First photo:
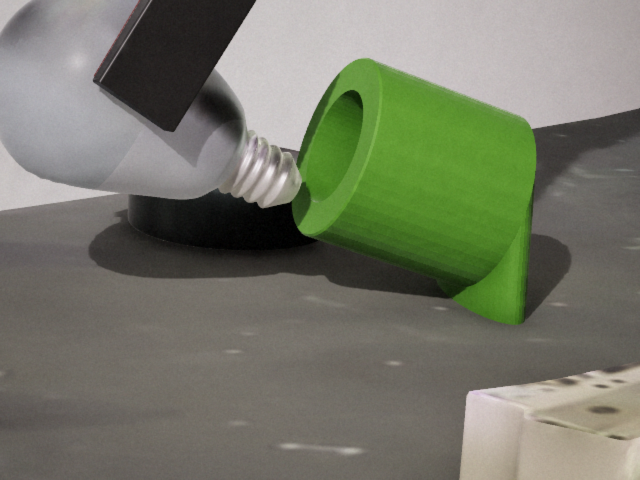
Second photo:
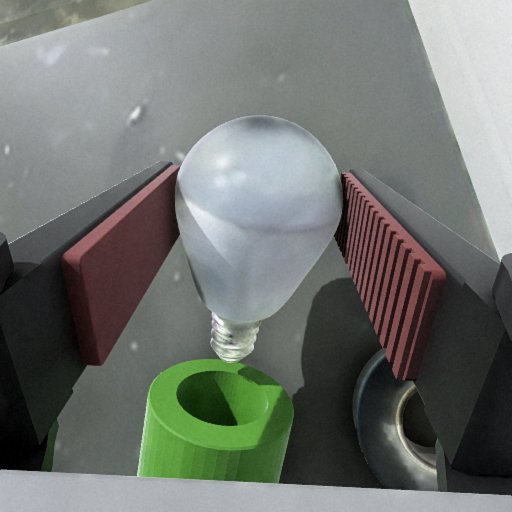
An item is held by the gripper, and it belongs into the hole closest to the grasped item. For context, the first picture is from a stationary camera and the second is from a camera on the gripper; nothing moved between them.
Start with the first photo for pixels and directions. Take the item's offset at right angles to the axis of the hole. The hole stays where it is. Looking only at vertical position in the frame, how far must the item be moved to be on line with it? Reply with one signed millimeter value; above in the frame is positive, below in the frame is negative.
+14.5 mm
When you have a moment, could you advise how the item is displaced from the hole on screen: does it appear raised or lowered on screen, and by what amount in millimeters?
Lowered, 14.5 mm
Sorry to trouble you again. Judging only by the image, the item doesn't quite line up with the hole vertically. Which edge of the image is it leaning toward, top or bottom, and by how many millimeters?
Bottom, 14.5 mm
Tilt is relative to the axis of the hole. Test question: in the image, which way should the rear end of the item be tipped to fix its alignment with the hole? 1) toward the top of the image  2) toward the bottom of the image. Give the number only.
2
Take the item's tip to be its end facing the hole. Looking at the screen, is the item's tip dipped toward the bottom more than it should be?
Yes
